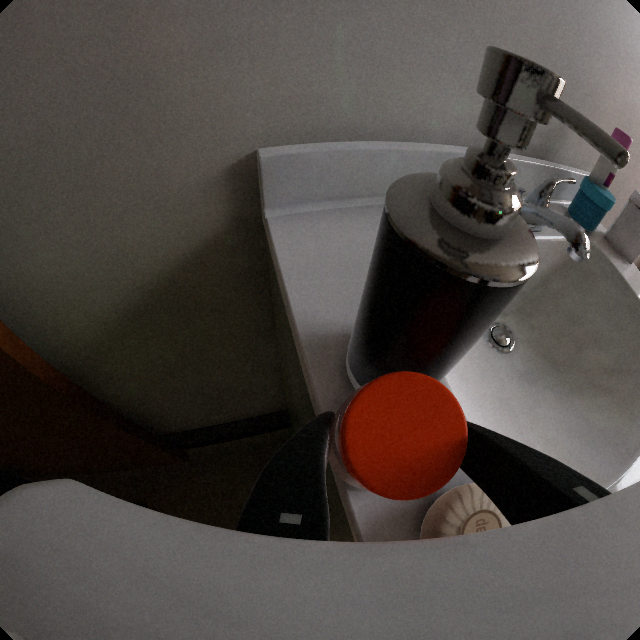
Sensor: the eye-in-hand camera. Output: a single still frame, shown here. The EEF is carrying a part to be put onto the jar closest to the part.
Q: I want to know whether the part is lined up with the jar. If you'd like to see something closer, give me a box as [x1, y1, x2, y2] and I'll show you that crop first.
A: [320, 330, 530, 540]
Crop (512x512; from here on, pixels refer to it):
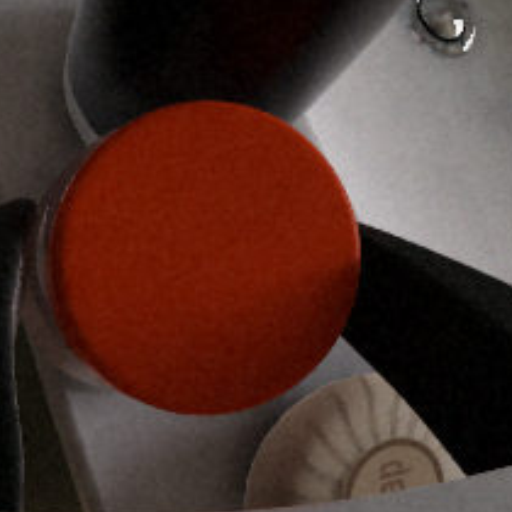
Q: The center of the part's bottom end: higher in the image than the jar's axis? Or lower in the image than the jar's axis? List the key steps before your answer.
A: Leading end at (190, 263), jar at (172, 238)
Gap along the axis ≈ 3.7 mm
Pushed straight on, it lands at (185, 268)
Its miss has a component of 30.4 px toward the bottom of the picture
Scale that way ≈ 4.96 px/mm
Offset = 30.4 / 4.96 = 6.1 mm
Answer: Lower
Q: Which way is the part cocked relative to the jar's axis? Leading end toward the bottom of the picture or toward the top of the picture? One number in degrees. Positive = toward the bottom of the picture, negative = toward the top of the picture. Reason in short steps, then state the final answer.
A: Leading end at (190, 263)
10 mm back along its center line: (205, 258)
If it were straight, that would be at (206, 251)
The difference has a component of 6.4 px toward the bottom of the picture
At about 5.46 px/mm, that's 6.4 / 5.46 = 1.2 mm
Its back end leans asin(1.2 / 10) = 7° that way, so its leading end points toward the top of the picture
Answer: -7
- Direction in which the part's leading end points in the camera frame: [-0.01, 0.46, 0.89]
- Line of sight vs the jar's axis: 21°
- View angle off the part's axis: 16°
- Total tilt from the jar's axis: 7°
